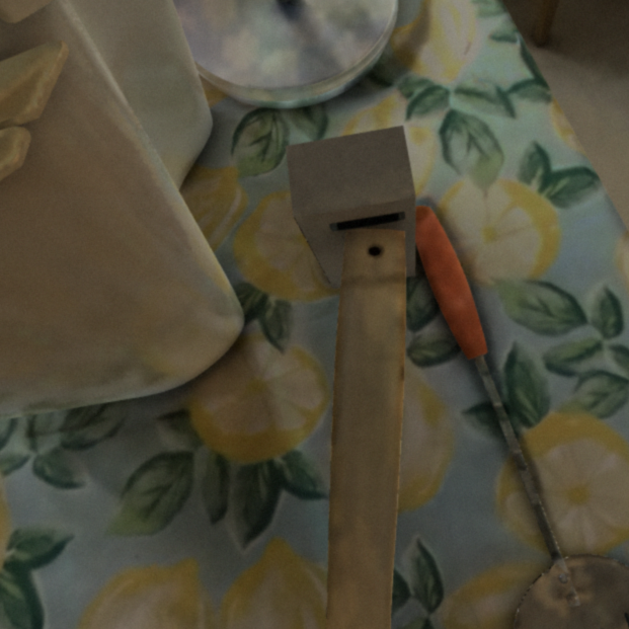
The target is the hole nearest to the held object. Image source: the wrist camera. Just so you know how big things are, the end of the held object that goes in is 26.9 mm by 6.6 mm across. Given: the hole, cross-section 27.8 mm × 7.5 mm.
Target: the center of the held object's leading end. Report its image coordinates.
(374, 232)
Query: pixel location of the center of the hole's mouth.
(367, 222)
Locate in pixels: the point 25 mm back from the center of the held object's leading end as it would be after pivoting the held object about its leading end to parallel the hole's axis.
(382, 285)
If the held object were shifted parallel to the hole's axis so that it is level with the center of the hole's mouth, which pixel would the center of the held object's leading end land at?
(373, 226)
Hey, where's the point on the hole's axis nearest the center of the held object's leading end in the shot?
(368, 227)
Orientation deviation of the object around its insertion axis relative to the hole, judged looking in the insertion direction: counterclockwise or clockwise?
clockwise
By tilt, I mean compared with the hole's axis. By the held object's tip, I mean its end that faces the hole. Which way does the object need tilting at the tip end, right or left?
Left
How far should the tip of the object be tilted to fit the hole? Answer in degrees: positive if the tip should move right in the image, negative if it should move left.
-8°
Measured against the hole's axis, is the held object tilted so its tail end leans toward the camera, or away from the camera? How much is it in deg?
toward, 16°
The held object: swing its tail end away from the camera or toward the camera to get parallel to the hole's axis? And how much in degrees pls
away, 16°
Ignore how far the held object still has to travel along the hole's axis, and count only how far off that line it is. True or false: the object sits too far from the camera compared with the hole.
True
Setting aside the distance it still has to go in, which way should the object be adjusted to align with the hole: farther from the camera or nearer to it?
Nearer
